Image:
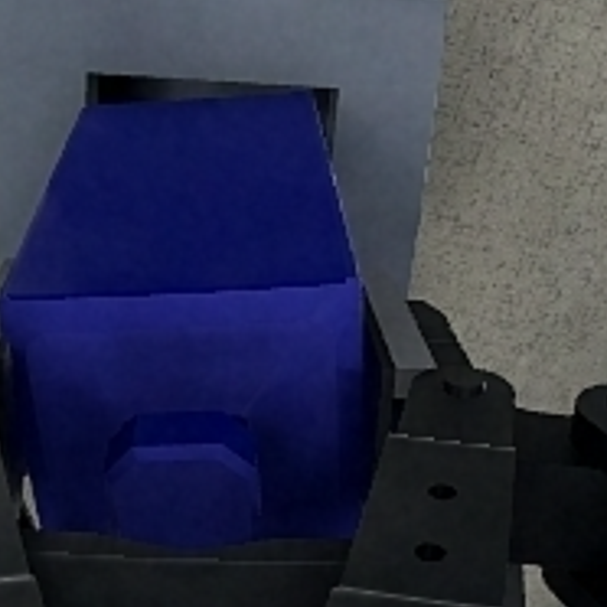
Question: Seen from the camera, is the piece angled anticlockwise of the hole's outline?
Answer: Yes
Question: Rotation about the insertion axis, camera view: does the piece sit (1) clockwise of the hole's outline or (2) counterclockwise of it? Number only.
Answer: 2
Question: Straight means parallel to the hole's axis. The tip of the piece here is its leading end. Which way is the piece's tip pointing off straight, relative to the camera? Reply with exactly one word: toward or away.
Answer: away
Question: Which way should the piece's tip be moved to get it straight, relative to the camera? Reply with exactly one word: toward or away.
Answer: toward
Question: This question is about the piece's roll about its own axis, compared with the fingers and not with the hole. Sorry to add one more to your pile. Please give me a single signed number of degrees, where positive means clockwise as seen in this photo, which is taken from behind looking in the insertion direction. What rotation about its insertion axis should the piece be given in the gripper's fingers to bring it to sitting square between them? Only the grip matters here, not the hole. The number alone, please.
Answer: 6
